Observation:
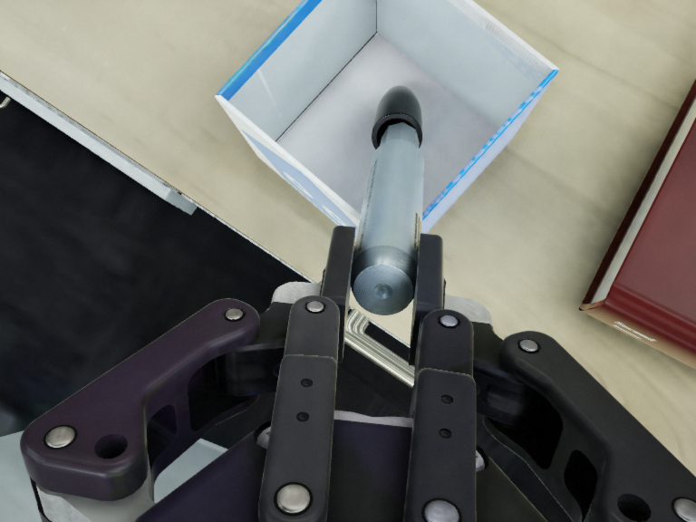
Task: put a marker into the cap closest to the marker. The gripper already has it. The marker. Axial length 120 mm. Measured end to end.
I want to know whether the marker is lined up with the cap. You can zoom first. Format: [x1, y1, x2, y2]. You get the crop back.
[330, 90, 460, 220]
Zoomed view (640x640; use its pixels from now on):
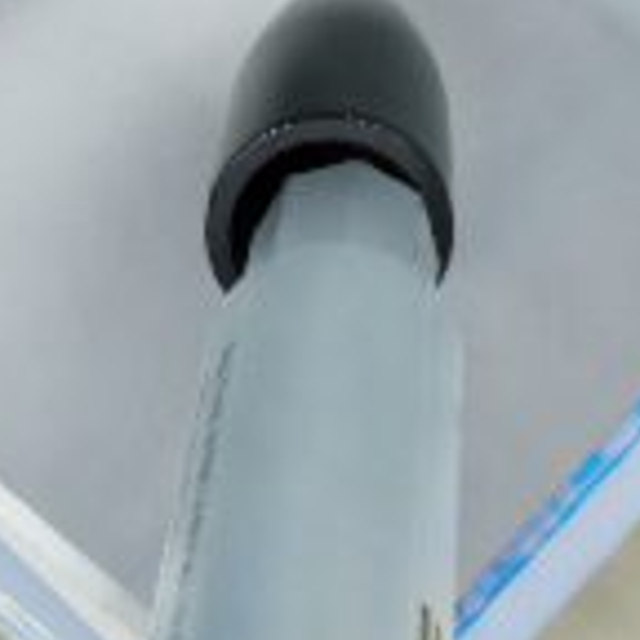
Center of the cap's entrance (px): [329, 235]

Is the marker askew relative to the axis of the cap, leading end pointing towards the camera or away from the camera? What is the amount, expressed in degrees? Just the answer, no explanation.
1° away
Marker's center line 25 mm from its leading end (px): [331, 361]
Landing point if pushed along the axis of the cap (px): [346, 237]
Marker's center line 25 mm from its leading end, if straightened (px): [337, 366]
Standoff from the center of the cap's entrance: 2.5 mm
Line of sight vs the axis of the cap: 22°
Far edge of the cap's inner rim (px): [322, 329]

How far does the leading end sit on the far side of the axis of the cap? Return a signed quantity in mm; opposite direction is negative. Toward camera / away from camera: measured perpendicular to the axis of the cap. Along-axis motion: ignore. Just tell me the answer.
0.1

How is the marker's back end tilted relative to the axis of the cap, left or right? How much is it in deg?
1° left
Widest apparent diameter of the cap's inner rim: 202 px
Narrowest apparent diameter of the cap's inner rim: 188 px
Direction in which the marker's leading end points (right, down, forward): [0.11, -0.52, 0.85]
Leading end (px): [345, 248]
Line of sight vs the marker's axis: 21°
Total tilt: 2°
